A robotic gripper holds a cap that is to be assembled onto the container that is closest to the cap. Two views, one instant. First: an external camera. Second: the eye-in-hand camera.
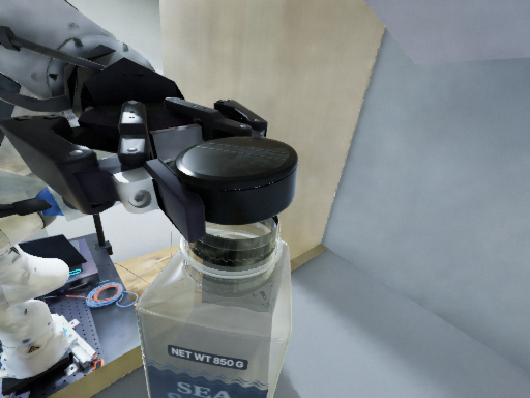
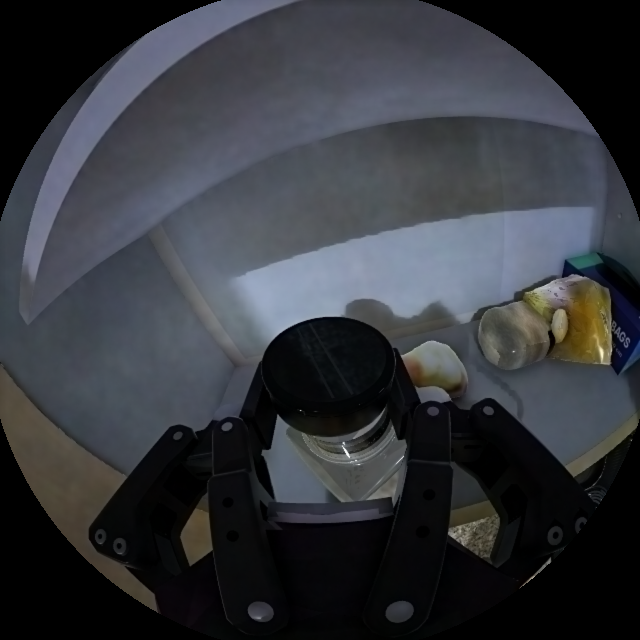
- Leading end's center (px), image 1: (240, 190)
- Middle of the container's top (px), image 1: (235, 213)
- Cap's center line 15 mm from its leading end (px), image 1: (238, 162)
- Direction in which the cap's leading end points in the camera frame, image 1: [0.01, 0.83, 0.56]
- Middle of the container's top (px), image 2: (340, 400)
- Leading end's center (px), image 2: (329, 384)
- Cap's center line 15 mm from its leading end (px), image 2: (327, 361)
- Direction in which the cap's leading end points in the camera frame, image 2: [0.09, 0.82, 0.57]
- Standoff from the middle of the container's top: 13.6 mm
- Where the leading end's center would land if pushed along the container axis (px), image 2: (338, 399)
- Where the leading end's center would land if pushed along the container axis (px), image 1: (238, 213)

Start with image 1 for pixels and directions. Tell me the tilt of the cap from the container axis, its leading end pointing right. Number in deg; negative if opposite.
10

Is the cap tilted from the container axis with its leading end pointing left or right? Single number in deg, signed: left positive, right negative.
-10
